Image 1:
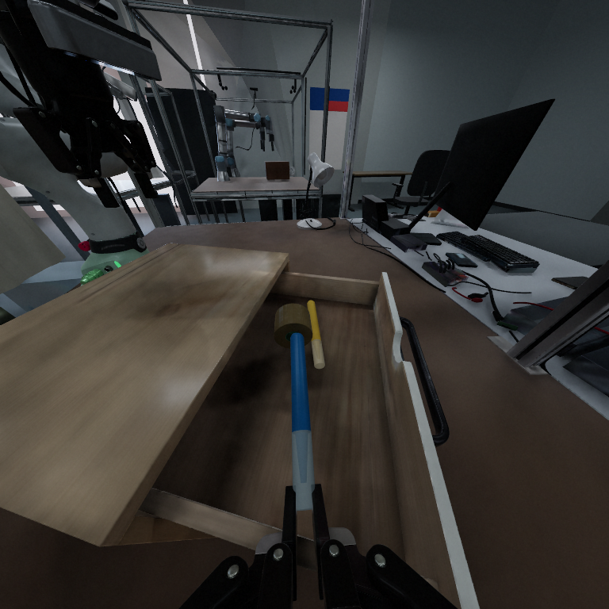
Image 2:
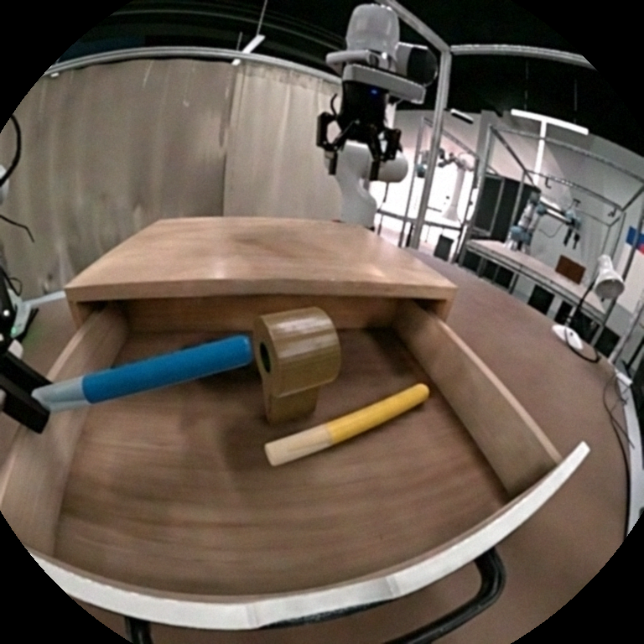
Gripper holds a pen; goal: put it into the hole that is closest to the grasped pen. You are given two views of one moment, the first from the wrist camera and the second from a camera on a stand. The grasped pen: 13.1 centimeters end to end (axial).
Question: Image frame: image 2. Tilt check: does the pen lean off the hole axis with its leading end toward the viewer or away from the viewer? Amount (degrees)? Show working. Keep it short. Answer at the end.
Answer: If it were straight, the pen would be seen about 78° from end-on
It's seen about 82° from end-on
Its tail end leans 82 - 78 = 4° away from the viewer, so its leading end points toward the viewer
So: 4° toward
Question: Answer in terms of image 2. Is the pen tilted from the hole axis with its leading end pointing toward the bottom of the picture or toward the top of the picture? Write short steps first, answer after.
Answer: Leading end at (250, 347)
50 mm back along its center line: (156, 371)
If it were straight, that would be at (154, 366)
The difference has a component of 5.4 px toward the bottom of the picture
At about 2.08 px/mm, that's 5.4 / 2.08 = 2.6 mm
Its tail end leans asin(2.6 / 50) = 3° that way, so its leading end points toward the top of the picture
So: Up
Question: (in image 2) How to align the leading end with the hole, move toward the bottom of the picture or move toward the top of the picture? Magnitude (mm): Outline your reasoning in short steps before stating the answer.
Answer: Leading end at (250, 347), hole at (264, 357)
Gap along the axis ≈ 9.2 mm
Pushed straight in, it lands at (267, 344)
Its miss has a component of 12.6 px toward the top of the picture
Scale that way ≈ 1.86 px/mm
Offset = 12.6 / 1.86 = 6.8 mm
So: 6.8 mm down
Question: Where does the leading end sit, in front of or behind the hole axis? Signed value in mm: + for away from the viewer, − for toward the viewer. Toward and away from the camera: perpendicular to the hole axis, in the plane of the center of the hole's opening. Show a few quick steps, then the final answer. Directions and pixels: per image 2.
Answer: Image 2: leading end at (250, 347), hole at (264, 357)
Image 1: leading end at (296, 335), hole at (293, 336)
Let g be the gap along the axis, d the offset away from image 2's camera, and s the offset downward in image 2
s ≈ -6.8 mm
In image 2 it looks 6.1 mm out along the axis: 0.97 g + 0.25 d + 0.01 s = 6.1
In image 1 it looks 3.8 mm across the axis (right is positive): -0.76 d + 0.65 s = 3.8
Solving: g = 9.1 mm, d = -10.8 mm
So: -10.8
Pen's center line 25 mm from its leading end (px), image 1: (297, 355)
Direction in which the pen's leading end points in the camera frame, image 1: [-0.06, -0.69, 0.72]
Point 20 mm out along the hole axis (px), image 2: (230, 365)
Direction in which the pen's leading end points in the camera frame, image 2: [0.88, -0.23, 0.42]
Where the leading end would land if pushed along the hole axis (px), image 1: (296, 329)
